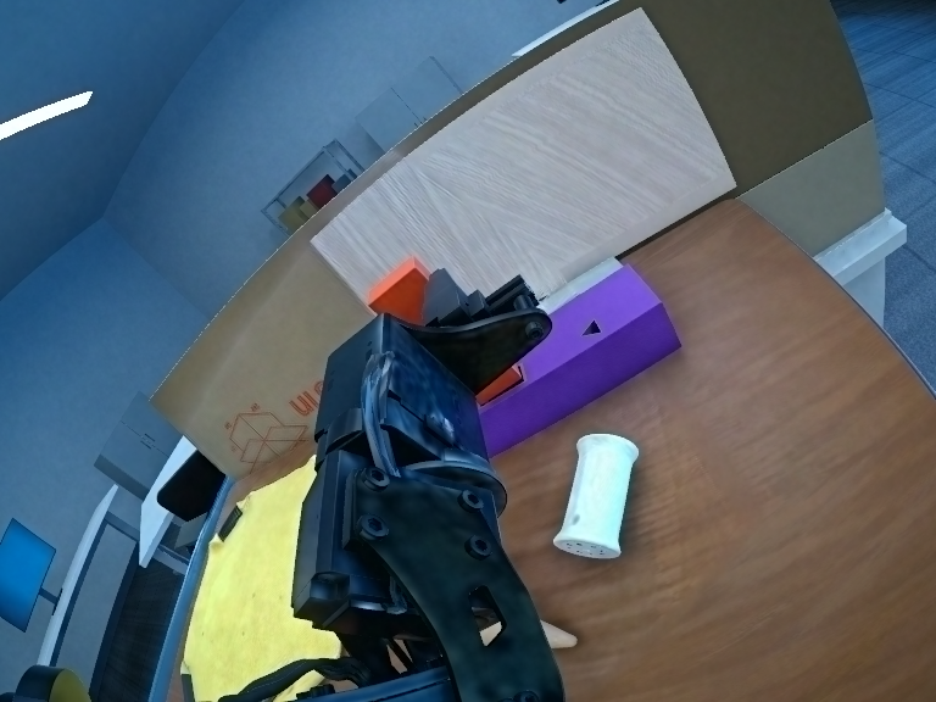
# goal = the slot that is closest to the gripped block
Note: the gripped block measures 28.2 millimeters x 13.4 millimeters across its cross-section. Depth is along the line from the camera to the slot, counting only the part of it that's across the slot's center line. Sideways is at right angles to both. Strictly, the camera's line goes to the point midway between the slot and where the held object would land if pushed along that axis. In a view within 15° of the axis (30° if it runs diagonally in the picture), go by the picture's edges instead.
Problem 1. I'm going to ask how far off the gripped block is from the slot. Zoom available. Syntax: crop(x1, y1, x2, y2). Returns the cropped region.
crop(350, 210, 570, 430)
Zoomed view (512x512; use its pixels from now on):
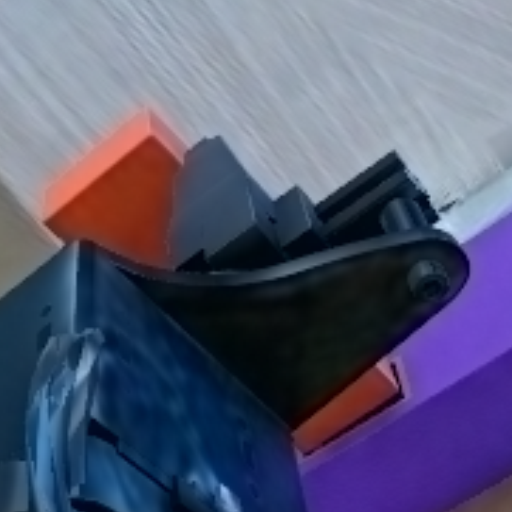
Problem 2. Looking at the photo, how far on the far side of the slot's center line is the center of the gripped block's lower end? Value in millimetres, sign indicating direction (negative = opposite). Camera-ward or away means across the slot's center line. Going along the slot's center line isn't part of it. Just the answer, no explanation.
-0.1
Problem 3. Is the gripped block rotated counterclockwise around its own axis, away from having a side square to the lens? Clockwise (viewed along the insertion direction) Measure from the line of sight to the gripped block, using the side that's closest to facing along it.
No
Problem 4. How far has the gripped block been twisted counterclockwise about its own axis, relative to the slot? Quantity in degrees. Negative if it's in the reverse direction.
3
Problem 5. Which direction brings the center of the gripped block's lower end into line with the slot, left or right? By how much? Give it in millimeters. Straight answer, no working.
0.1 mm right
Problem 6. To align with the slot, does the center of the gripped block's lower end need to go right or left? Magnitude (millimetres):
0.1 mm right
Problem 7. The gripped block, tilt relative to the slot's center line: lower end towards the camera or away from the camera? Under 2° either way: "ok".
Away
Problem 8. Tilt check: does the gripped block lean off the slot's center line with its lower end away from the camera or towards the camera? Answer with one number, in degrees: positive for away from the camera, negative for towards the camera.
4
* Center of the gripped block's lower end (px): (345, 405)
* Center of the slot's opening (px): (349, 409)
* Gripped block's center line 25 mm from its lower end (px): (283, 346)
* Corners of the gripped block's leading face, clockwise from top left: (293, 418), (386, 355), (400, 391), (303, 455)
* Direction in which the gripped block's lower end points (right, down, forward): [0.59, 0.58, 0.56]
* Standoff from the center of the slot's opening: 1.8 mm
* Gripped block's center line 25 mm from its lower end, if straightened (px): (283, 341)
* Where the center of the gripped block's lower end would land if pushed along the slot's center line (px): (349, 409)
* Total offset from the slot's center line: 0.1 mm
